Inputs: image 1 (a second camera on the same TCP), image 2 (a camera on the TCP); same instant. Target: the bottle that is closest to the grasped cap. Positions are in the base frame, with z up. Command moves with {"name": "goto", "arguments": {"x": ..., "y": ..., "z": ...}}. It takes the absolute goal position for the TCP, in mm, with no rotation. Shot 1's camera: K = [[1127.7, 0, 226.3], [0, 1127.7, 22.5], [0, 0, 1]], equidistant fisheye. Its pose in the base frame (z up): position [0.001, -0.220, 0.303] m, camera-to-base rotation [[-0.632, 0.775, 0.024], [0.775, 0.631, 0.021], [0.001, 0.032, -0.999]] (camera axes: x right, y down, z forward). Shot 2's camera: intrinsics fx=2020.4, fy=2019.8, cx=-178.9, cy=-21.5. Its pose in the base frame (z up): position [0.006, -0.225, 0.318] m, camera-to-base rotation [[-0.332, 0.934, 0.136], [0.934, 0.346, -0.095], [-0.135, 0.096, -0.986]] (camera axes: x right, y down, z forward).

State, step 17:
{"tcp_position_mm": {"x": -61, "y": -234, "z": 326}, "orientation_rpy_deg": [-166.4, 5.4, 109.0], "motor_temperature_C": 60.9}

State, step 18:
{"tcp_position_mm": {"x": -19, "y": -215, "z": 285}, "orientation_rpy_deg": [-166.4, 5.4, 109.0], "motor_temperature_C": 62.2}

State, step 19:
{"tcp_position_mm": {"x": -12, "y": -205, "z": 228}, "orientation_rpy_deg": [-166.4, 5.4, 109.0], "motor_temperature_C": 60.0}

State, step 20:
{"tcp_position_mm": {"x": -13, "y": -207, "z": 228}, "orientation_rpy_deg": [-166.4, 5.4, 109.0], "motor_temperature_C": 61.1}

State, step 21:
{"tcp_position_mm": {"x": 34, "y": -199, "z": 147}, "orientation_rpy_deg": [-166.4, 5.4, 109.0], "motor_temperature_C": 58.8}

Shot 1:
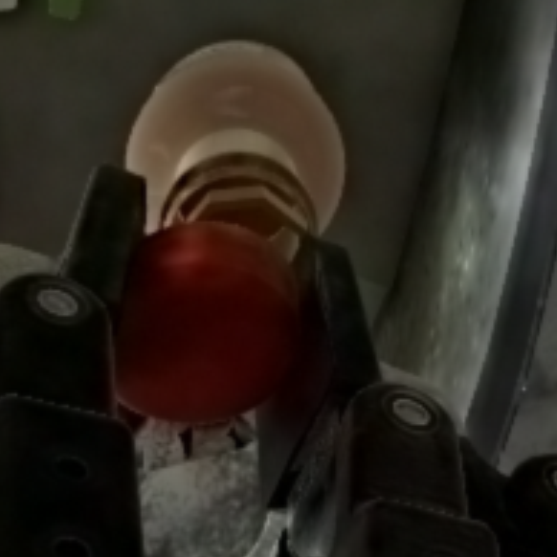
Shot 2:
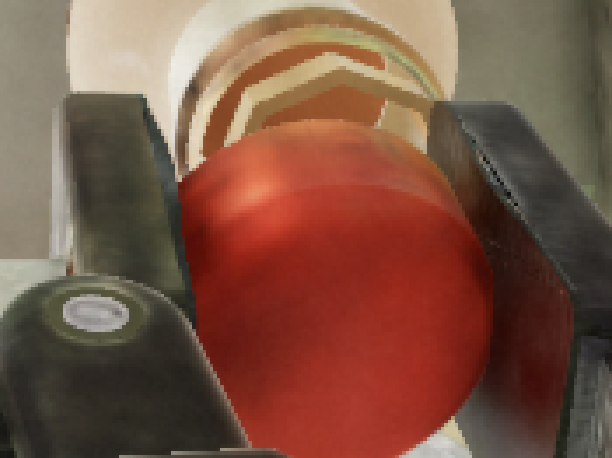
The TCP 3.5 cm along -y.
{"name": "goto", "arguments": {"x": 34, "y": -234, "z": 147}}

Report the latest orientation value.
[-166.4, 5.4, 109.0]

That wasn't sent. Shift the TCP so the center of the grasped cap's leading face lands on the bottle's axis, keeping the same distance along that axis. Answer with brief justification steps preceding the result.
Now at {"x": 34, "y": -199, "z": 147}
Move by {"x": -4, "y": 4, "z": 0}
x: 34 - 4 = 30
y: -199 + 4 = -195
z: 147 + 0 = 147
Final answer: {"name": "goto", "arguments": {"x": 30, "y": -195, "z": 147}}

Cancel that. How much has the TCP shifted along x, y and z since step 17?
{"x": 95, "y": 35, "z": -179}
